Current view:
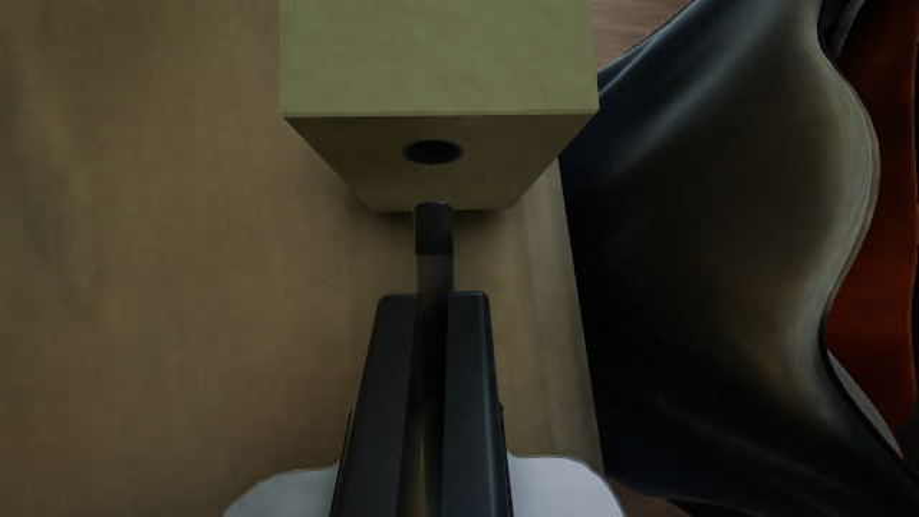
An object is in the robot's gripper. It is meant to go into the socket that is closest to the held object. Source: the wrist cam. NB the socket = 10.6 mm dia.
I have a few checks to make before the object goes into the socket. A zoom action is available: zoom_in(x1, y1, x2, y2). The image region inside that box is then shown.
zoom_in(310, 110, 570, 370)
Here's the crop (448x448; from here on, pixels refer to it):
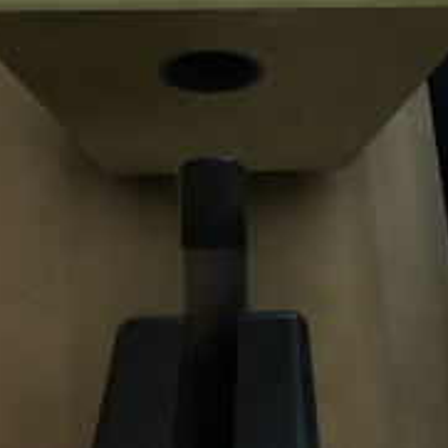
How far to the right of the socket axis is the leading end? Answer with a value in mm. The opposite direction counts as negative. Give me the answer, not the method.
-0.4
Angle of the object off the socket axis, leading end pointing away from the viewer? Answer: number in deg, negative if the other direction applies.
-8
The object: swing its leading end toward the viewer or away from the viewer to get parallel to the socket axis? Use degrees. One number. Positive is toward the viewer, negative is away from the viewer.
-8
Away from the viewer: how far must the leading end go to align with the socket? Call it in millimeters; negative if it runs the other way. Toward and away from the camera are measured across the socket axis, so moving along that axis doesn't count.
-3.2
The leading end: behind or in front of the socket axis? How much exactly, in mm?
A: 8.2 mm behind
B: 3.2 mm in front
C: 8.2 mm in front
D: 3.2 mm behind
D
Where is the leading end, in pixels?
[211, 159]
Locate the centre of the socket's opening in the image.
[211, 73]
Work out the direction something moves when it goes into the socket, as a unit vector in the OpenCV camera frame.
[-0.04, -1.00, 0.08]
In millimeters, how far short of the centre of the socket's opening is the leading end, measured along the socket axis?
9.0 mm
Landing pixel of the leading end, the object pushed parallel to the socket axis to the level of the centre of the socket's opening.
[208, 85]
